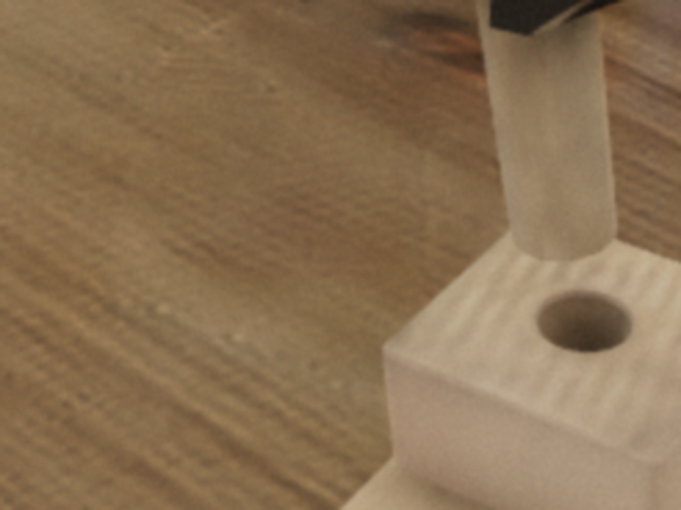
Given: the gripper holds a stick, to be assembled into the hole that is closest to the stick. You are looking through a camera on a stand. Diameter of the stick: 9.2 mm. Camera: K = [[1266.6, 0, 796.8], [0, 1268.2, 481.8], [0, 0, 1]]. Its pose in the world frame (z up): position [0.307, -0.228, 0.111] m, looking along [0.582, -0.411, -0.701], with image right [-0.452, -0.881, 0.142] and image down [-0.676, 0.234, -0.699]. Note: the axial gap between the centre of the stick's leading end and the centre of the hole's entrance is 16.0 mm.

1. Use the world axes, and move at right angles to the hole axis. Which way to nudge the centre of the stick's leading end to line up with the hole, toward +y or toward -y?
-y

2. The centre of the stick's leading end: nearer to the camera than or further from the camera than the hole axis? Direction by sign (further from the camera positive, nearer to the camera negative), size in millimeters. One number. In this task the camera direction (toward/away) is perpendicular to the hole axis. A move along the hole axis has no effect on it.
-9

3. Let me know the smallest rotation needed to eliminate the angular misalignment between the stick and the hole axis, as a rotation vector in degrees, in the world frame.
[5, -5, 0]

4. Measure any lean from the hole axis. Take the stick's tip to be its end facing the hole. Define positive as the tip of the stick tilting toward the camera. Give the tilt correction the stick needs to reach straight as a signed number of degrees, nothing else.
-3

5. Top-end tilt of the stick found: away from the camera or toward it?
The top end is tilted 3° away from the camera.

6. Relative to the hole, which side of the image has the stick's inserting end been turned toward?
Right
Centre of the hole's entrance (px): [584, 318]
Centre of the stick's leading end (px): [564, 234]
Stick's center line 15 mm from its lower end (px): [545, 71]
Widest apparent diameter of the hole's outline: 95 px
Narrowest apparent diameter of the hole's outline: 59 px
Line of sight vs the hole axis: 52°
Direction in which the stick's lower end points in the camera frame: [-0.02, 0.73, 0.68]
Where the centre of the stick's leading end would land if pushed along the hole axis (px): [562, 372]
